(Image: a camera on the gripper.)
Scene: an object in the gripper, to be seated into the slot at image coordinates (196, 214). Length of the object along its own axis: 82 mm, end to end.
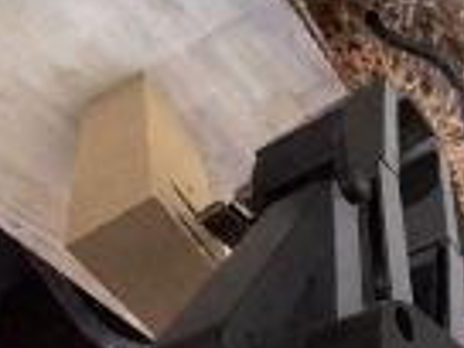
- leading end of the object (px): (221, 239)
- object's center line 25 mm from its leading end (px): (279, 205)
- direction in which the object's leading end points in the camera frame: [-0.82, 0.49, 0.29]
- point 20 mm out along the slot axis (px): (247, 185)
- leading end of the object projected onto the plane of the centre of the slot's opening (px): (212, 244)

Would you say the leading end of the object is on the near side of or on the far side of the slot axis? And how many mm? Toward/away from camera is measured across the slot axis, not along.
Unclear from this view: somewhere between 12.0 mm to the near side and 11.0 mm to the far side. I'd look again from closer, or from another side.

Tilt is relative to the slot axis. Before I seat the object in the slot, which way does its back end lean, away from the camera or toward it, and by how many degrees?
Toward the camera, by 21 degrees.
